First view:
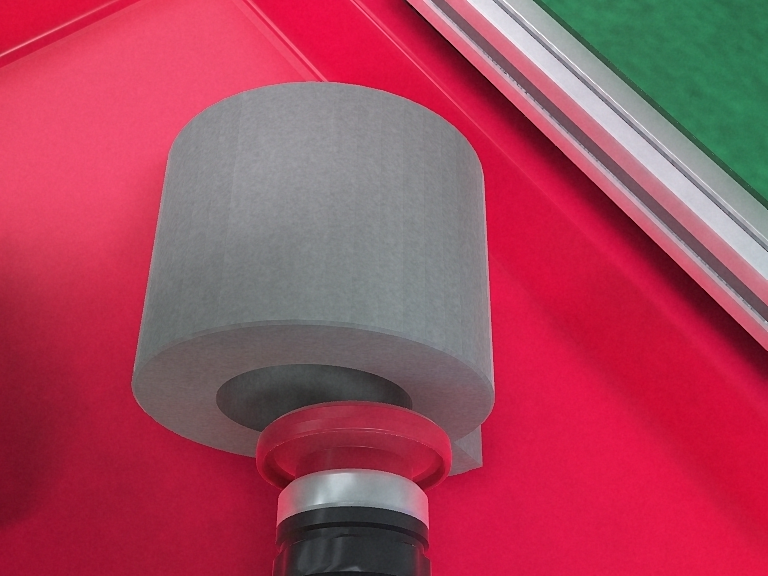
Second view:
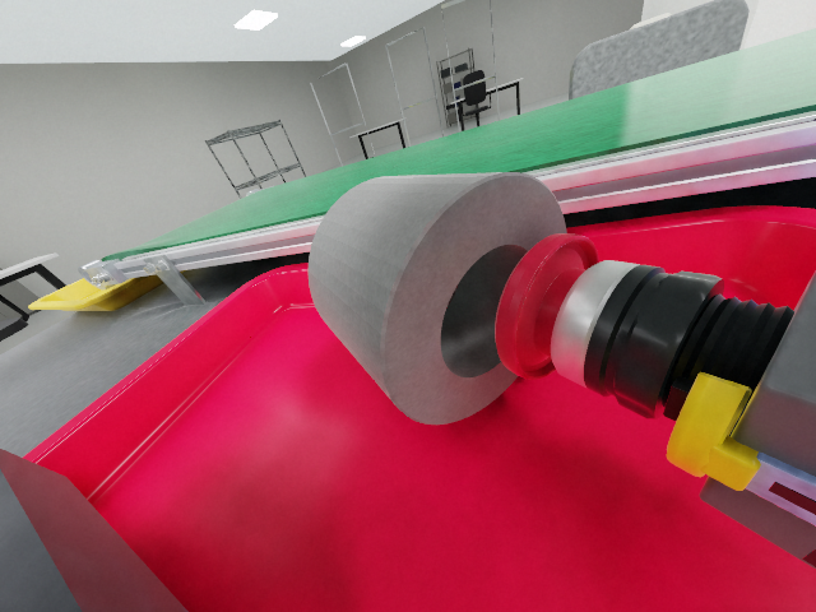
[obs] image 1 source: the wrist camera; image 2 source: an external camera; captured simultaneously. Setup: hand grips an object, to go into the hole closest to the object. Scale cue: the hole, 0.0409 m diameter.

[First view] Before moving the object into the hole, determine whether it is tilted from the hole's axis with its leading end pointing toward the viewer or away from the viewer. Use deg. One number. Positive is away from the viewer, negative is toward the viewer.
3.5
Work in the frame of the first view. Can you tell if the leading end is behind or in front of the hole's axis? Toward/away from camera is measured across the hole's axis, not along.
in front
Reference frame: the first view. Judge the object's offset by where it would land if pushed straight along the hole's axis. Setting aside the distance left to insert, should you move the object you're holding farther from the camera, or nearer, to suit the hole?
Farther
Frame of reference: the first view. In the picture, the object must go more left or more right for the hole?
More left
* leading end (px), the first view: (354, 432)
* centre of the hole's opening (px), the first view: (314, 405)
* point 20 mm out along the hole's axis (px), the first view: (309, 499)
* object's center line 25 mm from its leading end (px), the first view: (352, 554)
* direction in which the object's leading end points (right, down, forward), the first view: [0.00, -0.84, 0.55]
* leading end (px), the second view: (532, 303)
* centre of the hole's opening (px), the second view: (494, 315)
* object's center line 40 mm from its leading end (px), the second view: (754, 372)
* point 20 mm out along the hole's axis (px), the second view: (562, 347)
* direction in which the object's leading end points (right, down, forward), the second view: [-0.56, -0.29, 0.78]
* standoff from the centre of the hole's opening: 6.4 mm
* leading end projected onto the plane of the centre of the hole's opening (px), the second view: (513, 296)
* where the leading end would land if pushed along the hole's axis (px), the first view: (355, 403)
